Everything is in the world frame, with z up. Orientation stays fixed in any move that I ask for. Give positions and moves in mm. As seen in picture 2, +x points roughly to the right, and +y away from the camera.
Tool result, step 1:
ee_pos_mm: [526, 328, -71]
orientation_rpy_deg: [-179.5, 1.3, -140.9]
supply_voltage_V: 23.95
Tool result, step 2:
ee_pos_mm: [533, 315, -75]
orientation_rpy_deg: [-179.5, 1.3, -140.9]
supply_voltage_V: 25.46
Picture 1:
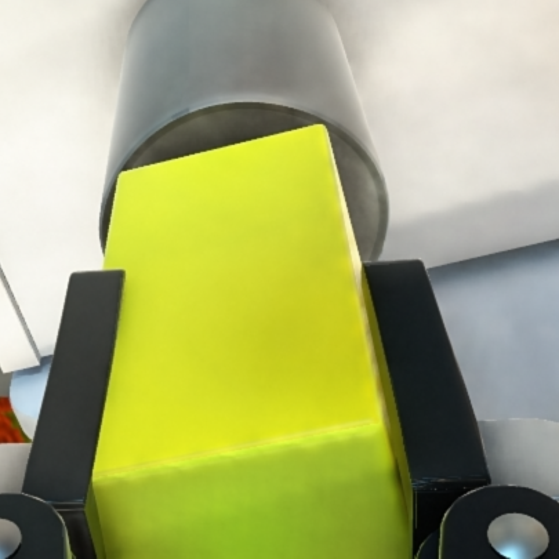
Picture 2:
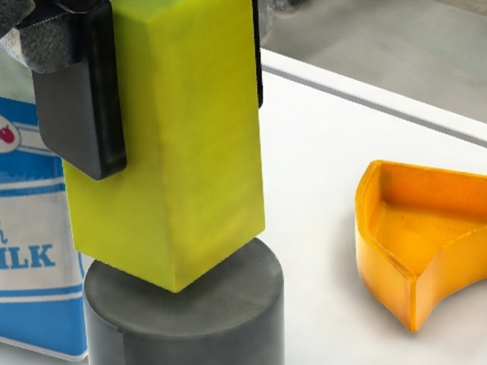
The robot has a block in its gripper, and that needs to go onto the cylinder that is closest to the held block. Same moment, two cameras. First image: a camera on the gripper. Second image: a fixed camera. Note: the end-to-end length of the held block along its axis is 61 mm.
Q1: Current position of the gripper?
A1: [533, 315, -75]

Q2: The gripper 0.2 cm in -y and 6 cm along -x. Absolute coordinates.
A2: [473, 313, -75]

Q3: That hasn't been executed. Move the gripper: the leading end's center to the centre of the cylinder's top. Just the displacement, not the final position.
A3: [2, -3, -8]

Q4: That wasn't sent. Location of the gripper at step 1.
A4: [526, 328, -71]

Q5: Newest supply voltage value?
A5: 25.46 V
